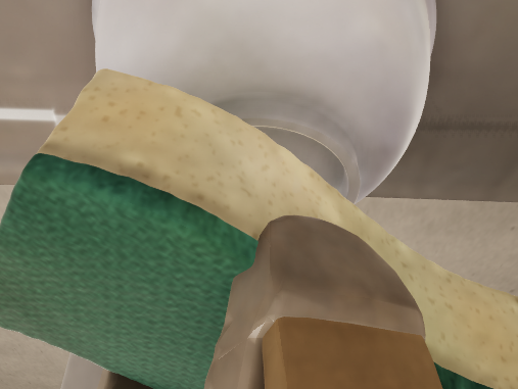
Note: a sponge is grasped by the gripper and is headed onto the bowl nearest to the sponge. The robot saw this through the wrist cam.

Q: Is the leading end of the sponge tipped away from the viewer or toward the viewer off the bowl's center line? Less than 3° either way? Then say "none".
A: none
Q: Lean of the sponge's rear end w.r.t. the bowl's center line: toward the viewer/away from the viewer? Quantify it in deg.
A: Toward, 2°
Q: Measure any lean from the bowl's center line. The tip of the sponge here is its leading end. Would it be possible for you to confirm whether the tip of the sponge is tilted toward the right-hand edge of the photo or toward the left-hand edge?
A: It is tilted toward the right-hand edge.
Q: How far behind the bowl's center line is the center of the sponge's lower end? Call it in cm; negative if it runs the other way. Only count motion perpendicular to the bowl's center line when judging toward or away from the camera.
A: -0.42
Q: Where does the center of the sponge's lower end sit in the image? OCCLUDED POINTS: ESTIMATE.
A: (253, 252)
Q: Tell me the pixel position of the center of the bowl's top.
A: (256, 189)
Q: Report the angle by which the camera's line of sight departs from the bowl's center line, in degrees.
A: 52°
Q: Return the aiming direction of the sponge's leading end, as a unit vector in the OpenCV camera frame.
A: [0.22, -0.67, 0.71]
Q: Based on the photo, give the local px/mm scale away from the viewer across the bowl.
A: 2.2
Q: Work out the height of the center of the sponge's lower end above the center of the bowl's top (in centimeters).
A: 2.31 cm
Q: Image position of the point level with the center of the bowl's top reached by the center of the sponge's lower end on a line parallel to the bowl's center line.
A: (256, 180)
